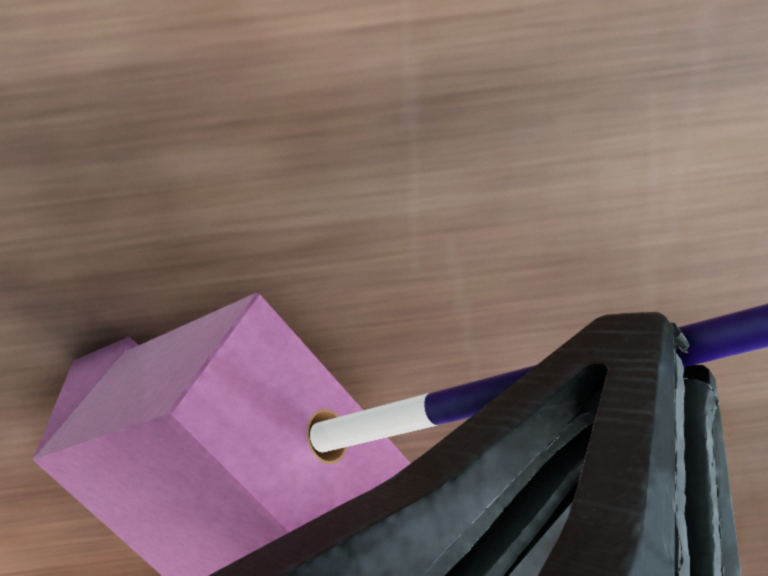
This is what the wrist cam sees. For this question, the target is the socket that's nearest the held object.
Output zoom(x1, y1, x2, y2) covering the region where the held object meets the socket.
zoom(210, 330, 420, 540)
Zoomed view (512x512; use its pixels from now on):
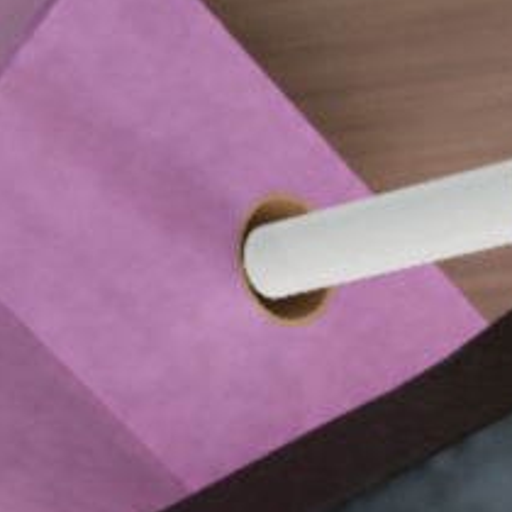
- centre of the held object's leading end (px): (269, 261)
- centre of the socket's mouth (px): (287, 259)
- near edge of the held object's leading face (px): (245, 268)
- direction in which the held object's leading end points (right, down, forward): [-0.76, 0.28, 0.59]

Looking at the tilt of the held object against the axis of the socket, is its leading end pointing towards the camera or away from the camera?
towards

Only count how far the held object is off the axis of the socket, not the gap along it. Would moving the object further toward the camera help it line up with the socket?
No

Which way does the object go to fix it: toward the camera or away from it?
Away from the camera, 2.6 mm.
